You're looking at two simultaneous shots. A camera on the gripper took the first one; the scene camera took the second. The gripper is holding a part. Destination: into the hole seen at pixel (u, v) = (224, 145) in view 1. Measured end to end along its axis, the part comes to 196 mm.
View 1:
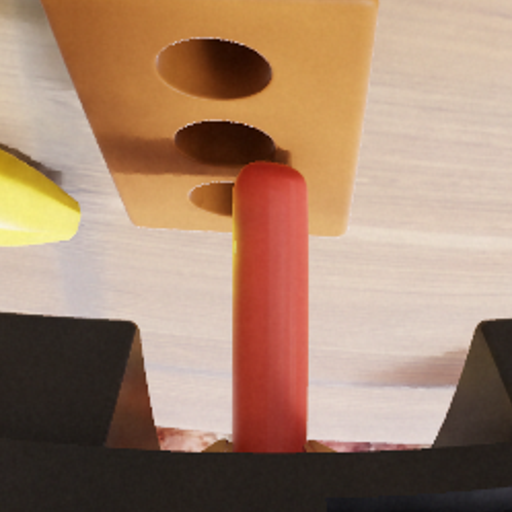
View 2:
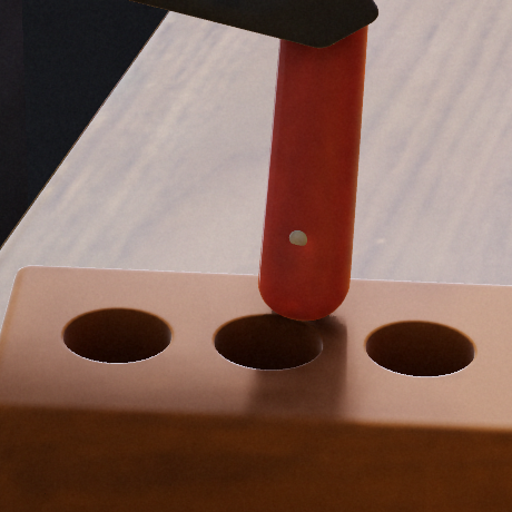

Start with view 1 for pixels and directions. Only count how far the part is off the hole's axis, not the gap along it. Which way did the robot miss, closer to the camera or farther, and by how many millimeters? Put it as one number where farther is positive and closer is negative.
+5.2 mm

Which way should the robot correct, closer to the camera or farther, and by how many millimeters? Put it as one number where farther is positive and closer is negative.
-5.2 mm

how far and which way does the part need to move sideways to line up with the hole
9.6 mm left

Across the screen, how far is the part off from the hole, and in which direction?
9.6 mm to the right
